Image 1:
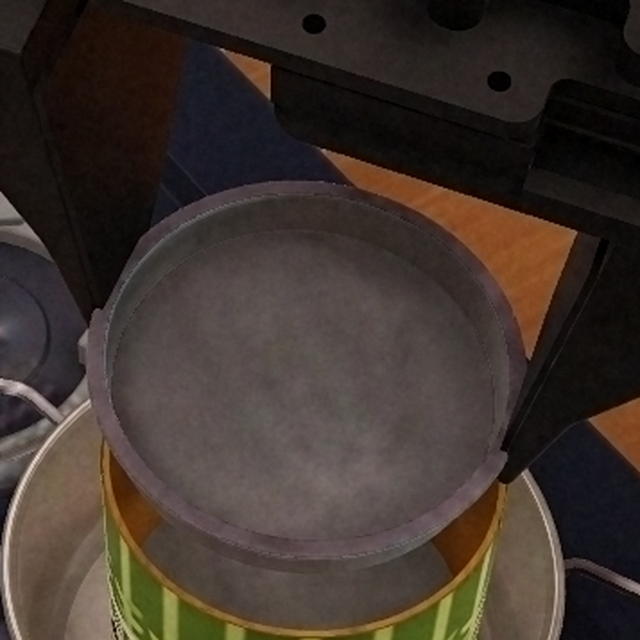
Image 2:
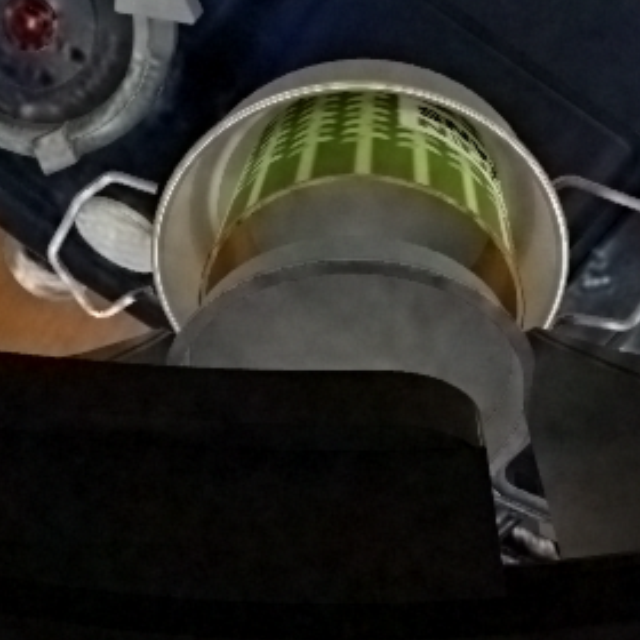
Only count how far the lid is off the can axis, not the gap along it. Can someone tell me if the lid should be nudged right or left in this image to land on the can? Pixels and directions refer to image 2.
It should be nudged right.

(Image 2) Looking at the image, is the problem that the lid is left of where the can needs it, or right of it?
It's left of it.

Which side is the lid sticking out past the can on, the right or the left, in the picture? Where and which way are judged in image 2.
left

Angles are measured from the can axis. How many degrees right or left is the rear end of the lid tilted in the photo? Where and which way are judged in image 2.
3.4° right.

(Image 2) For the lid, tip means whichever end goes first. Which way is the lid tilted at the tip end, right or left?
Left

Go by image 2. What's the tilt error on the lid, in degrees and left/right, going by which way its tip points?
3.4° left

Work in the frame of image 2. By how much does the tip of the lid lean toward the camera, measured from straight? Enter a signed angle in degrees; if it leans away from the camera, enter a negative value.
5.3°
